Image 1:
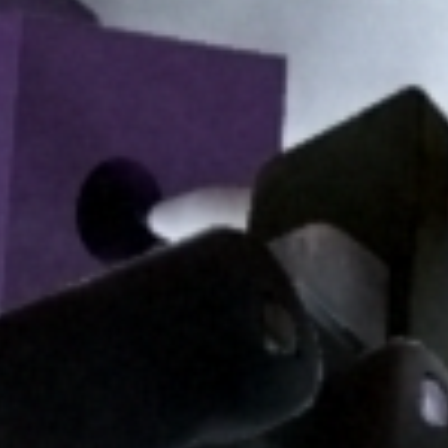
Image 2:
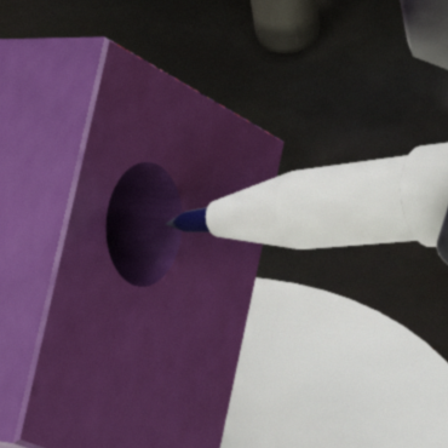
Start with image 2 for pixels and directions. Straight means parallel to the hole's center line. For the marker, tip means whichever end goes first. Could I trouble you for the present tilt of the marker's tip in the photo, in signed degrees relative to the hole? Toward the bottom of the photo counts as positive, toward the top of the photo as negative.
+8°
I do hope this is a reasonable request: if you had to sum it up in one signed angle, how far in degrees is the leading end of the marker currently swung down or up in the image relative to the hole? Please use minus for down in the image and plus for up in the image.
-8°
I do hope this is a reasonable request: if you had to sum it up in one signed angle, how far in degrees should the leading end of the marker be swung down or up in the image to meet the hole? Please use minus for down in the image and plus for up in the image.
+8°
